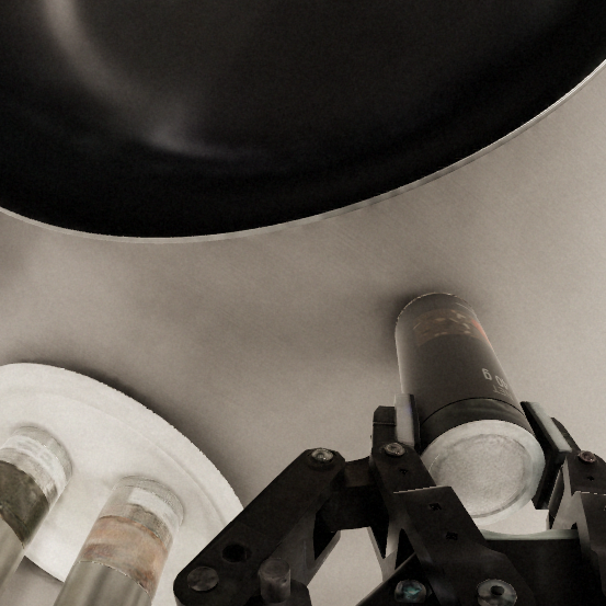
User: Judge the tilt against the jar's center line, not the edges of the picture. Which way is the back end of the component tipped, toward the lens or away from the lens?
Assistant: Toward the lens
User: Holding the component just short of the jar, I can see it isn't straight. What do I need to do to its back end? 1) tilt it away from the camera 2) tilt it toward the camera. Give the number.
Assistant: 1
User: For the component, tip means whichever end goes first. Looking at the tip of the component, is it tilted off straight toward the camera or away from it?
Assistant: Away
